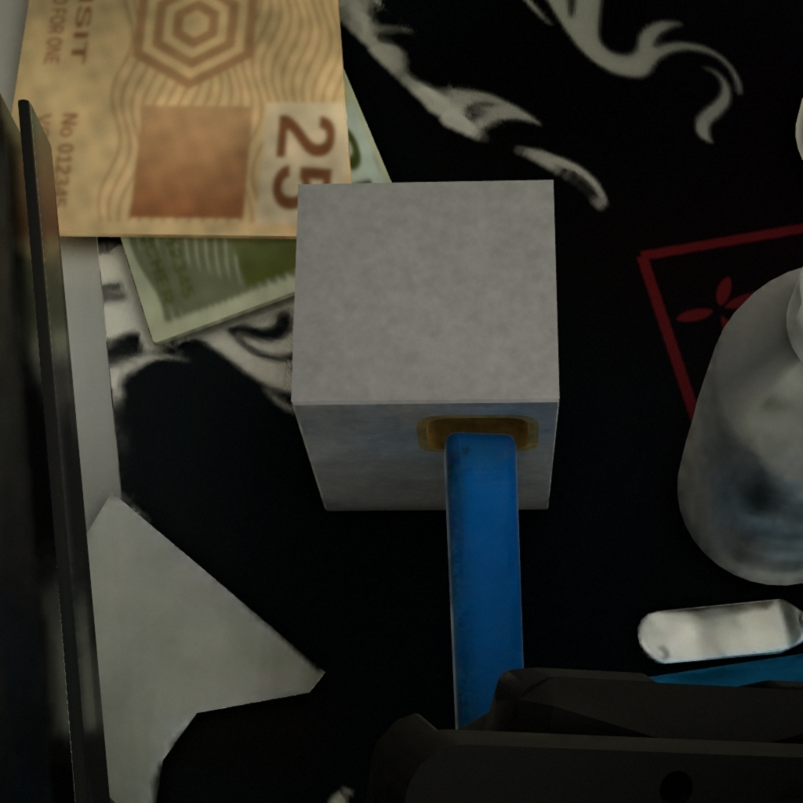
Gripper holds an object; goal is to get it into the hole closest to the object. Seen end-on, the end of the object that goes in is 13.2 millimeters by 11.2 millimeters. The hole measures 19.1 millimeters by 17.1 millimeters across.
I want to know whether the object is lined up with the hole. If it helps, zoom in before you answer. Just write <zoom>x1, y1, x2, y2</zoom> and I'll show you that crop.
<zoom>350, 380, 650, 680</zoom>
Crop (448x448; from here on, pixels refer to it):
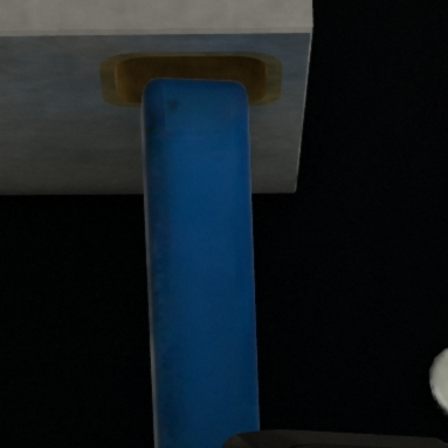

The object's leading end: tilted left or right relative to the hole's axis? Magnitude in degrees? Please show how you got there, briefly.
Leading end at (192, 88)
30 mm back along its center line: (201, 315)
If it were straight, that would be at (195, 322)
The difference has a component of 6.1 px right
At about 8.29 px/mm, that's 6.1 / 8.29 = 0.7 mm
Its back end leans asin(0.7 / 30) = 1° that way, so its leading end points left
=> left, 1 deg

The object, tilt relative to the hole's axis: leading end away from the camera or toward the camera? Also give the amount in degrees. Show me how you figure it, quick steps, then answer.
Leading end at (192, 88)
30 mm back along its center line: (201, 315)
If it were straight, that would be at (195, 322)
The difference has a component of 6.1 px toward the camera
At about 2.07 px/mm, that's 6.1 / 2.07 = 2.9 mm
Its back end leans asin(2.9 / 30) = 6° that way, so its leading end points away from the camera
=> away, 6 deg

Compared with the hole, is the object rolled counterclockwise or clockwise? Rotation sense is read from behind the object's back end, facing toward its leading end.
clockwise

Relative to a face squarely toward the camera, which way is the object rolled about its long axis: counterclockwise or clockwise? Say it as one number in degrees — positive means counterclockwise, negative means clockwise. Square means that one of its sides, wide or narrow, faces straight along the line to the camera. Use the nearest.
-4

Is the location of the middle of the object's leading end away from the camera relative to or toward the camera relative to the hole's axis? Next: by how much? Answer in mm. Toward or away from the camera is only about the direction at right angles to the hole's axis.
away, 0.1 mm
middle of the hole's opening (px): (191, 80)
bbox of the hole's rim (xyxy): [114, 56, 267, 103]
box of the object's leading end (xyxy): [141, 70, 245, 107]
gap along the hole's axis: 1.1 mm
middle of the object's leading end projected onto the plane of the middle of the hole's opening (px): (192, 80)
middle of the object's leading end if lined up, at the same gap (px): (191, 88)
